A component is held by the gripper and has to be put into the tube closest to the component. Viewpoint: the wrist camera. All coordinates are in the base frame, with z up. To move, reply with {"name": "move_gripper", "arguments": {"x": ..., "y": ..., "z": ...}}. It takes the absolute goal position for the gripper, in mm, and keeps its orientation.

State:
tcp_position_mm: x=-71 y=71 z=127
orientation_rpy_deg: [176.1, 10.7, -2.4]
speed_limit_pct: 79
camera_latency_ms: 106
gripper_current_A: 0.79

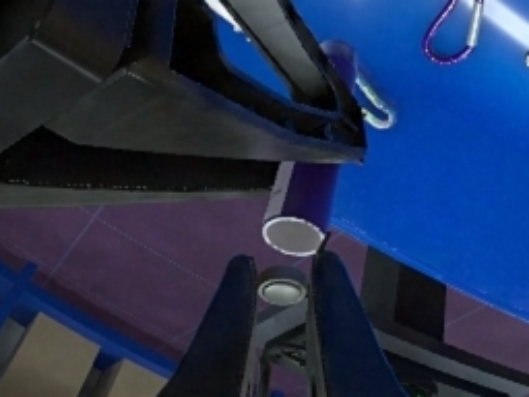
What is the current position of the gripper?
x=-71 y=71 z=127
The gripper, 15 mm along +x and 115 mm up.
{"name": "move_gripper", "arguments": {"x": -56, "y": 71, "z": 242}}
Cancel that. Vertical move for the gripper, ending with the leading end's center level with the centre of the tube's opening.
{"name": "move_gripper", "arguments": {"x": -71, "y": 71, "z": 115}}
